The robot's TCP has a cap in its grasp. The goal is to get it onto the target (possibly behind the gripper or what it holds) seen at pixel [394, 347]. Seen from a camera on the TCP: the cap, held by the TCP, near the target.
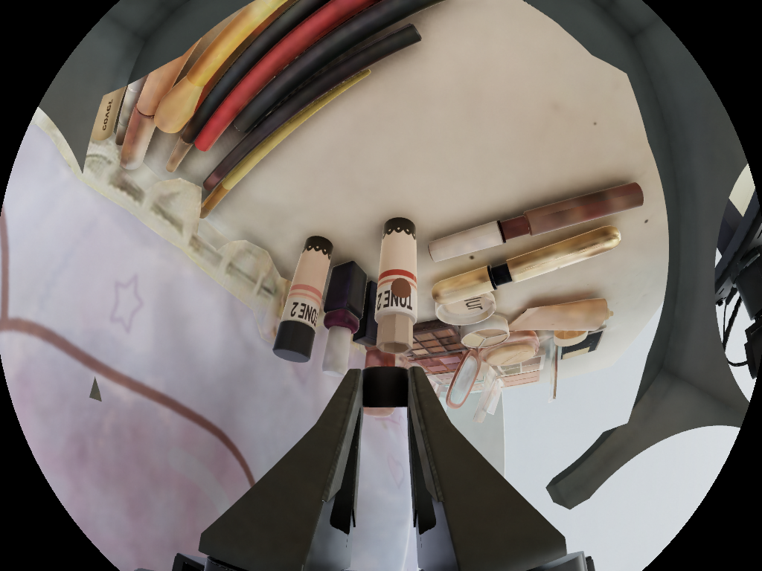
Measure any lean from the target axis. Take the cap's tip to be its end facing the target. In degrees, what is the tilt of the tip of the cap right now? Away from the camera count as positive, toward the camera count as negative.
-9°

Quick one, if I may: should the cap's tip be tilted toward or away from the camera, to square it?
Away

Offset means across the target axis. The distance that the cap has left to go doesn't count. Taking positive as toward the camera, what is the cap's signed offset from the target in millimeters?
-3 mm

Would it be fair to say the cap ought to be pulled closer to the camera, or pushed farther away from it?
pulled

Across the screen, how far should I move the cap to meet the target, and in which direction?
3 mm to the right

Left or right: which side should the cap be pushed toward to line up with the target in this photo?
right

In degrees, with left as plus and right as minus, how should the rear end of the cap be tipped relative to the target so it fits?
+4°
